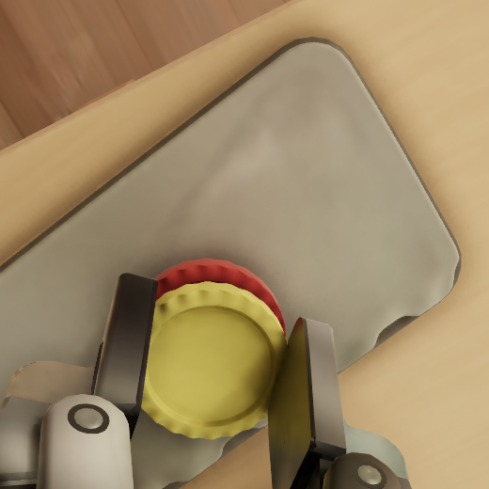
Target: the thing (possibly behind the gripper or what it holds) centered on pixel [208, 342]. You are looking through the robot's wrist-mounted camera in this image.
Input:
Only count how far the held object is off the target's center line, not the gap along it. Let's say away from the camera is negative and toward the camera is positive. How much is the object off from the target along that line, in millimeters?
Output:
-2.4 mm

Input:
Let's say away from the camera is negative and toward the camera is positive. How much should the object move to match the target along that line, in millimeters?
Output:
+2.4 mm
